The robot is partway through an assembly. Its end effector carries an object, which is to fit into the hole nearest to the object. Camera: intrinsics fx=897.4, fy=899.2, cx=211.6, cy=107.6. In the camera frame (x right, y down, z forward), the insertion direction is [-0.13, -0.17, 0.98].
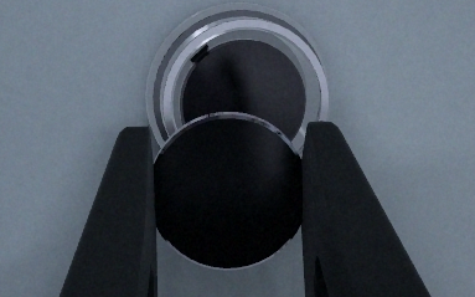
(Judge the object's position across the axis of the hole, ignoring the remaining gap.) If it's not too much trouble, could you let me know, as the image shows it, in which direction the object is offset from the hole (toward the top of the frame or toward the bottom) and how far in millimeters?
Toward the bottom of the frame, 7.1 mm
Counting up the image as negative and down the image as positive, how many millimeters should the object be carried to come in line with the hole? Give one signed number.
-7.1 mm
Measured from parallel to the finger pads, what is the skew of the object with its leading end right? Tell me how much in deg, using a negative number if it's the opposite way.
0
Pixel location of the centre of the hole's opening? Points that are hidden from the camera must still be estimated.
(246,103)
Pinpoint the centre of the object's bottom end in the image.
(227,187)
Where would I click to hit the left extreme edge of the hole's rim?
(172,105)
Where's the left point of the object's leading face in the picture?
(149,188)
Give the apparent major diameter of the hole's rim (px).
148 px
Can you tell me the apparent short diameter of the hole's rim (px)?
142 px
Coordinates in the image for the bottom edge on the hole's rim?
(246,176)
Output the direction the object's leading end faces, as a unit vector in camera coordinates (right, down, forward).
[-0.02, -0.18, 0.98]
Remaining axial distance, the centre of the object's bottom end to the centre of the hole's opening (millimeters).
Can't tell exactly when looking along the axis: probably 18 to 32 mm. A side view would settle it.
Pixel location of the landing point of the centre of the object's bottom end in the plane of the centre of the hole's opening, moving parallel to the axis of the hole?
(205,150)
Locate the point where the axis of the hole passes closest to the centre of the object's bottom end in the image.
(276,131)
